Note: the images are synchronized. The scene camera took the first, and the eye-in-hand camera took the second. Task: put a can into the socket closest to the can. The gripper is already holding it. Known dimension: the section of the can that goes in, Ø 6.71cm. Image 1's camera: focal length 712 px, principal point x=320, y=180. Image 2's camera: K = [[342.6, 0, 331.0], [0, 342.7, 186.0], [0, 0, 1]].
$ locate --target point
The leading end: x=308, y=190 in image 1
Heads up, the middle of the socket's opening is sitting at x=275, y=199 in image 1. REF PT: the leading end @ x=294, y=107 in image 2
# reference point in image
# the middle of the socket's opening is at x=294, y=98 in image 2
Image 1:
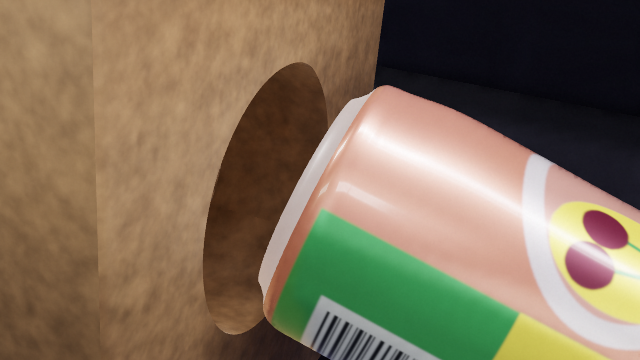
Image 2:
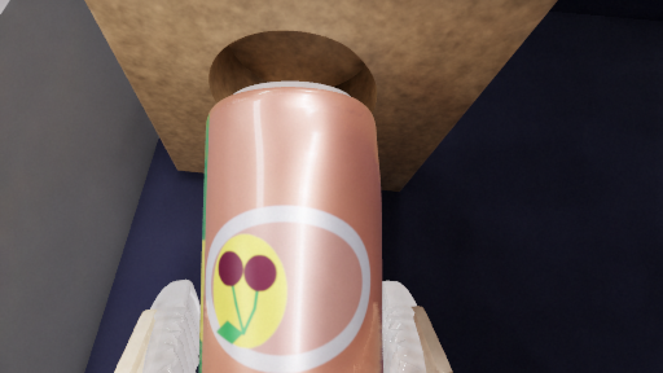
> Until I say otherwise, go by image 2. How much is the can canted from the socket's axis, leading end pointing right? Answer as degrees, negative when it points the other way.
-5

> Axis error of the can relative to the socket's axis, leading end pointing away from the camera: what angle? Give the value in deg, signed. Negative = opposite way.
-17

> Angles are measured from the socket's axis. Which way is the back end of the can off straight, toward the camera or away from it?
Away from the camera, by 17°.

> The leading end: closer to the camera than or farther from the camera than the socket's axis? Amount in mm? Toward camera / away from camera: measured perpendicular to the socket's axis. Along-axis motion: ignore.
4.6 mm closer

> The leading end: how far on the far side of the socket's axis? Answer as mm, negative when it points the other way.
-4.6
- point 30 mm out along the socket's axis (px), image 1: x=386, y=228
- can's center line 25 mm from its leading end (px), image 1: x=397, y=237
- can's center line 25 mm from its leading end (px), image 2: x=294, y=168
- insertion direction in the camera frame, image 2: [0.03, -0.90, 0.42]
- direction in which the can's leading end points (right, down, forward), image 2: [-0.01, -0.99, 0.13]
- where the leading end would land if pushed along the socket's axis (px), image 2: x=295, y=90
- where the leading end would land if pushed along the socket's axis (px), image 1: x=276, y=182

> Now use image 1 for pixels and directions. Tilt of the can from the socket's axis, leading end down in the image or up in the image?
up
